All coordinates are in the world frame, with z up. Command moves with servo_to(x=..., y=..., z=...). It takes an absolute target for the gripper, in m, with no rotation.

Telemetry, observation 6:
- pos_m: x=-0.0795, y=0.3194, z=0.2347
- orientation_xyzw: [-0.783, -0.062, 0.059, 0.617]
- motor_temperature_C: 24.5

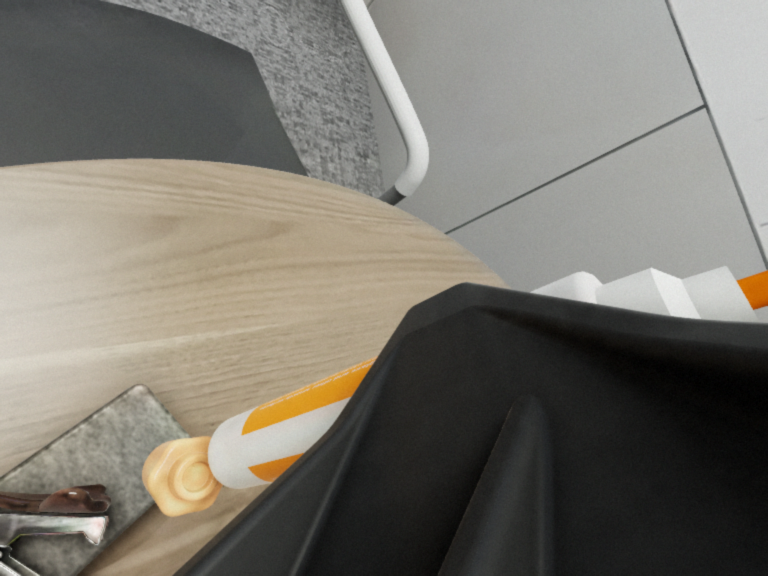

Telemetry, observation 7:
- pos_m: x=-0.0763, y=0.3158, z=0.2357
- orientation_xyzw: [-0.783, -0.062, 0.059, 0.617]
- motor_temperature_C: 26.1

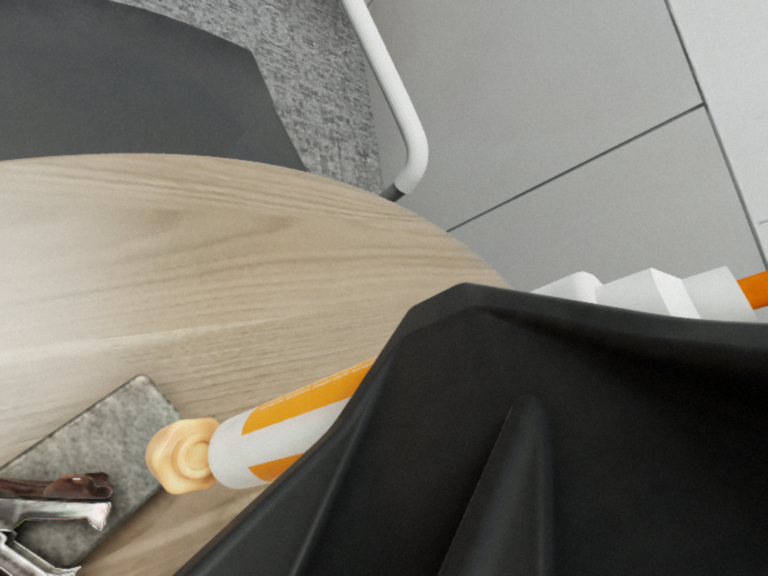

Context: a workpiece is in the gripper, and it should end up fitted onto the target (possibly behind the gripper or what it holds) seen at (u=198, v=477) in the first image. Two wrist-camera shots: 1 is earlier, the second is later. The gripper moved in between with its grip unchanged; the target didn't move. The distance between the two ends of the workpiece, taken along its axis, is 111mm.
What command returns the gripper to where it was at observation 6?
servo_to(x=-0.0795, y=0.3194, z=0.2347)
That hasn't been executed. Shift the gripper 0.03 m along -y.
servo_to(x=-0.0763, y=0.2858, z=0.2357)
